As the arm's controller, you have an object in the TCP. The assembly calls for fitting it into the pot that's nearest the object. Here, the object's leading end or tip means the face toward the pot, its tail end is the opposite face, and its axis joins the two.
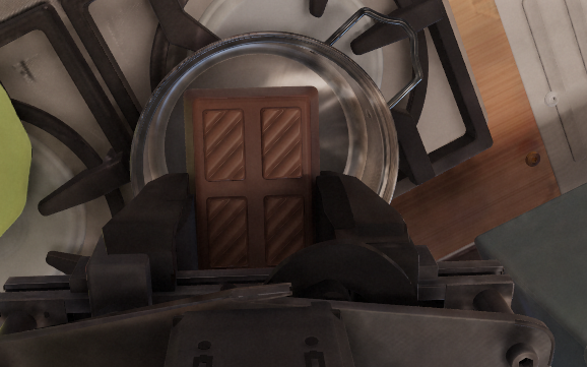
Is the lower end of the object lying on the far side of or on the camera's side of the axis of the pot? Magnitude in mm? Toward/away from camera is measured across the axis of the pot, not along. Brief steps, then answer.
Leading end at [255, 223], pot at [268, 169]
Gap along the axis ≈ 78.4 mm
Pushed straight in, it lands at [231, 144]
Its miss has a component of 36.2 px towards the camera
Scale that way ≈ 2.67 px/mm
Offset = 36.2 / 2.67 = 13.6 mm
Answer: 13.6 mm to the camera's side
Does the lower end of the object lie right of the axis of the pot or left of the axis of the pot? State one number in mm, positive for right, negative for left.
-9.1
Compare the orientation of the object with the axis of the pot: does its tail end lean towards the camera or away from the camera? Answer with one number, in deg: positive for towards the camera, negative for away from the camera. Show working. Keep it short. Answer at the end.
If it were straight, the object would be seen about 22° from end-on
It's seen about 9° from end-on
Its tail end leans 22 - 9 = 13° towards the camera, so its leading end points away from the camera
Answer: 13
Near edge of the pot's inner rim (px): [222, 42]
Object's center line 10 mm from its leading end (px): [255, 229]
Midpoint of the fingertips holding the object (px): [255, 218]
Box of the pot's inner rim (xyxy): [134, 34, 396, 289]
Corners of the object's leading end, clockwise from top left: [183, 89], [317, 85], [323, 350], [195, 355]
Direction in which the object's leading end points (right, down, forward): [-0.04, -0.13, 0.99]
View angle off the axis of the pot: 18°
